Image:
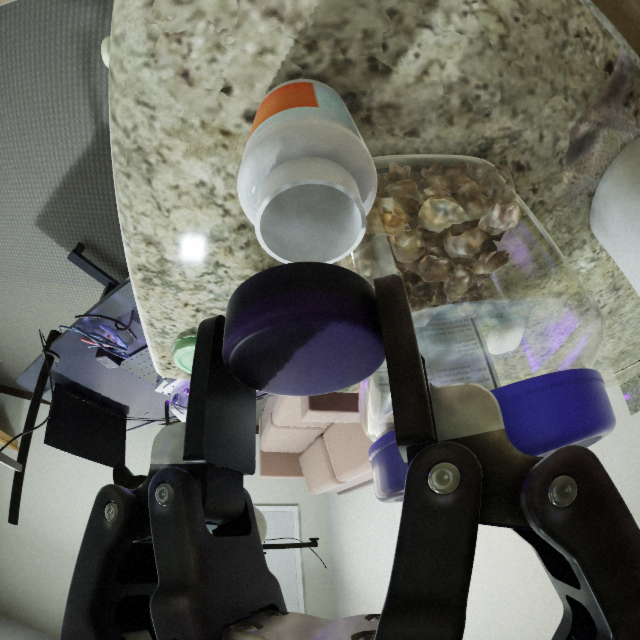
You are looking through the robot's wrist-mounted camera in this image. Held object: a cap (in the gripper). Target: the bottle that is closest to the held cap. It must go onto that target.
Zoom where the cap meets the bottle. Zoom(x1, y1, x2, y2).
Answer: zoom(120, 50, 470, 400)
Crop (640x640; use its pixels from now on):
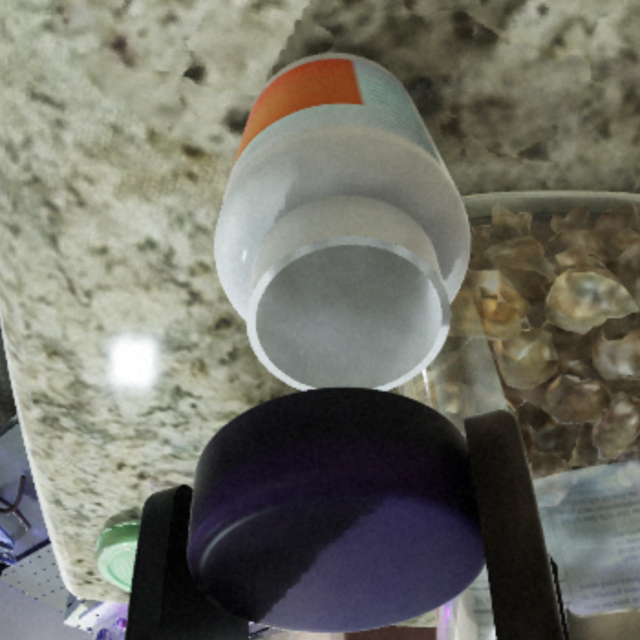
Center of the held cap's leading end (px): (334, 486)
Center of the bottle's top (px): (349, 325)
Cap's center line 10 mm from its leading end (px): (339, 545)
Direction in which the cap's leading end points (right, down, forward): [-0.09, -0.81, 0.59]
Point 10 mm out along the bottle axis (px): (352, 364)
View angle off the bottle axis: 37 deg
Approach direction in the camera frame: [-0.07, -0.80, 0.59]
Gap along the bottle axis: 27.8 mm
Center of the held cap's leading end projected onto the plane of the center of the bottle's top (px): (329, 359)

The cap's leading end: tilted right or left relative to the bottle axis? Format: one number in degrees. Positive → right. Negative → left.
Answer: -1

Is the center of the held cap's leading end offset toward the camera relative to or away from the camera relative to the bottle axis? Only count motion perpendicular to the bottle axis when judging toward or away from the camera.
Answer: Away

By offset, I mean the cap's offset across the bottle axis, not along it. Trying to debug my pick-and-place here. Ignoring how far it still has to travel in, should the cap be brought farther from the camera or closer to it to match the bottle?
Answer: Closer

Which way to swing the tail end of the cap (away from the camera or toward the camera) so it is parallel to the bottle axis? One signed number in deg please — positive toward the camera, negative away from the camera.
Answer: 0
